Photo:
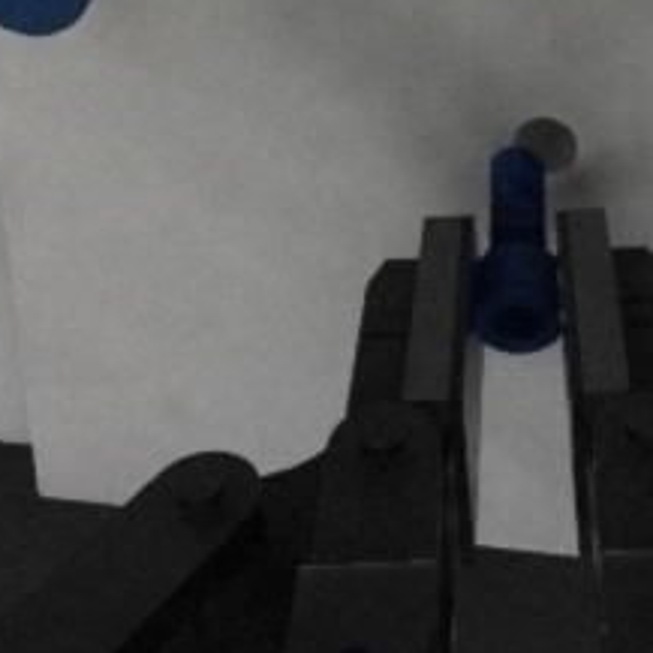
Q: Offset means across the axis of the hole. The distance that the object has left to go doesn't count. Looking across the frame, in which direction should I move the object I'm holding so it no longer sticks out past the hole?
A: To the right.
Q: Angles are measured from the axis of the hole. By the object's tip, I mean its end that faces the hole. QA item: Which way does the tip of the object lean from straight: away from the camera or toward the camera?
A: The tip leans 9° toward the camera.
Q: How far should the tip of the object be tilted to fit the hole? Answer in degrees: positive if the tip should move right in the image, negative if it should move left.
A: +8°
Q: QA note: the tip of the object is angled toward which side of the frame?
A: Left
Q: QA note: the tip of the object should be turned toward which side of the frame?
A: Right
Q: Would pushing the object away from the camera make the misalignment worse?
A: Yes
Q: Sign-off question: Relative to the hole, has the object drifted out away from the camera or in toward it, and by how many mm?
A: Out away from the camera, 3.0 mm
